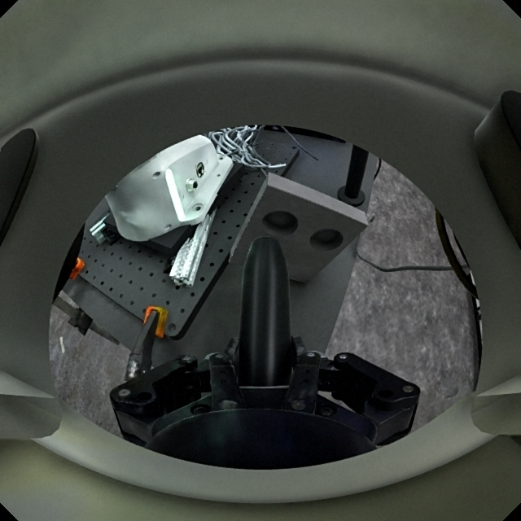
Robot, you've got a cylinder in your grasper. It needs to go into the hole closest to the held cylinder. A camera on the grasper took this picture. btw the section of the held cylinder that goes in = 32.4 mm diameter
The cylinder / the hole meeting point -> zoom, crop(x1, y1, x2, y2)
crop(150, 200, 350, 400)
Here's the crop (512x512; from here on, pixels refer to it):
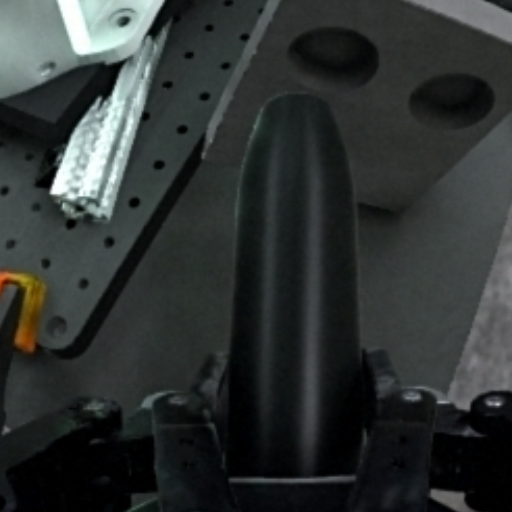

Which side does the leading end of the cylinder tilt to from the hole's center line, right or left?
left

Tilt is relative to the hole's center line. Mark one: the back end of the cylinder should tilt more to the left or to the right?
left

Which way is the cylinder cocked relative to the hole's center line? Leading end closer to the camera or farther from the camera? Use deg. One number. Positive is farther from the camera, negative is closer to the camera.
-6
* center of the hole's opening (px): (332, 61)
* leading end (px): (296, 110)
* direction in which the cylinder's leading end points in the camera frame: [0.01, -0.87, 0.49]
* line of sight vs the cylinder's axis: 57°
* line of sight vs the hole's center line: 46°
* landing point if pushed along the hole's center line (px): (300, 58)
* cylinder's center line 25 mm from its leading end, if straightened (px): (292, 169)
